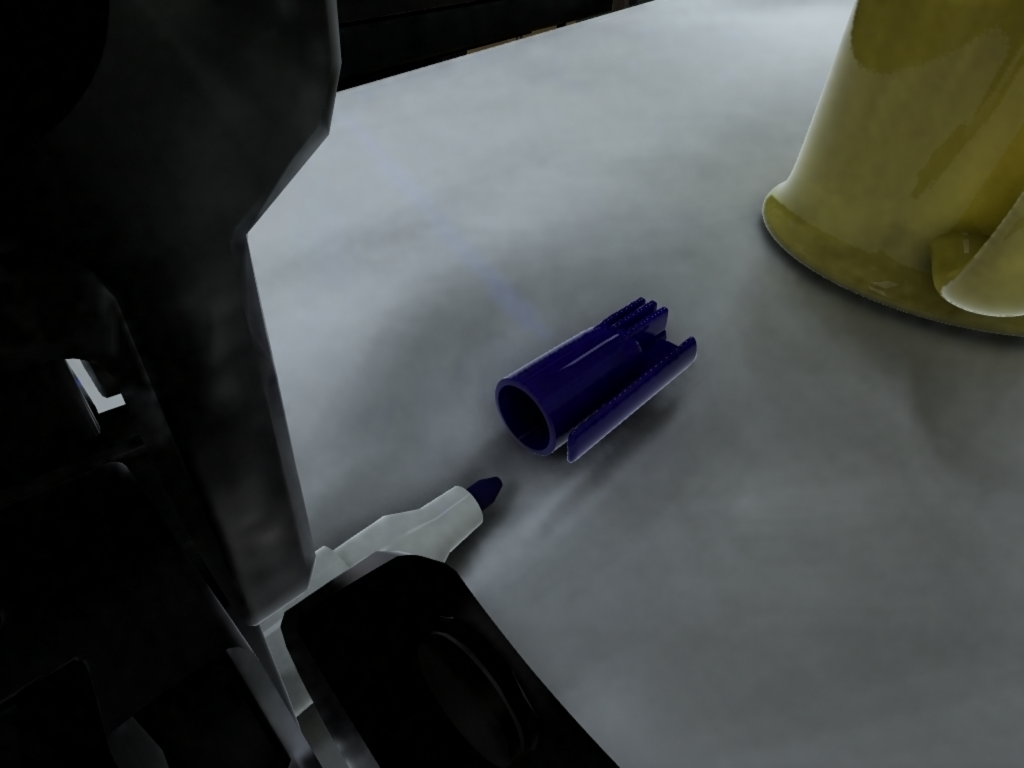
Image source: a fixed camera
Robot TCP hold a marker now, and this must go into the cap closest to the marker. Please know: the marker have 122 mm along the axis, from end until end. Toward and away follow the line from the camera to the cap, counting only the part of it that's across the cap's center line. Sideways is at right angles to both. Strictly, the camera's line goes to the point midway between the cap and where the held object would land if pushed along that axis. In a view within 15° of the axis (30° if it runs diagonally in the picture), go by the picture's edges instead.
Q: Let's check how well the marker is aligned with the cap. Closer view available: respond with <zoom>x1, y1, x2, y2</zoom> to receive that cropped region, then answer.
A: <zoom>390, 360, 630, 600</zoom>
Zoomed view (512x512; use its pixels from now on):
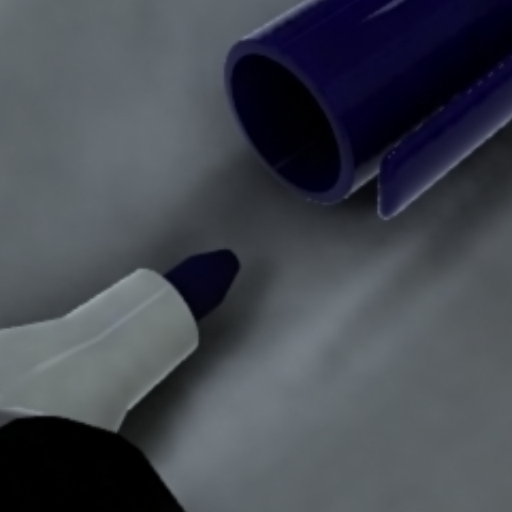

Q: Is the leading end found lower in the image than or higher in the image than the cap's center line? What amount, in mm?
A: 6.4 mm lower

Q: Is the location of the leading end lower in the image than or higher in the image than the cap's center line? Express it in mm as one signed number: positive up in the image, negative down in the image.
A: -6.4

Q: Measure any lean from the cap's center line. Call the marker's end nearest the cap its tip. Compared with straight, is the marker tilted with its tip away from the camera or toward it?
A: It's tilted with its tip away from the camera.

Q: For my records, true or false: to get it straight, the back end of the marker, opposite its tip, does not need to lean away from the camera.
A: False

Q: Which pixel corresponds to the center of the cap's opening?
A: (283, 124)

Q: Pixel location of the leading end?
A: (235, 256)

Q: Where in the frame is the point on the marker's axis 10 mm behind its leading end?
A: (140, 329)

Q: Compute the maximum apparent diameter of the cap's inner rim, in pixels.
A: 159

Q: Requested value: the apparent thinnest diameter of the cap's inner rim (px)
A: 77

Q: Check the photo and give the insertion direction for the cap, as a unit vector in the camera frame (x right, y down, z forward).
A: [0.74, -0.46, 0.50]

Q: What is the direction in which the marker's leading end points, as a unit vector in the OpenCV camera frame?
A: [0.69, -0.43, 0.59]

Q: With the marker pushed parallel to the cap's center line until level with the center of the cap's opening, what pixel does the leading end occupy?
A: (324, 190)
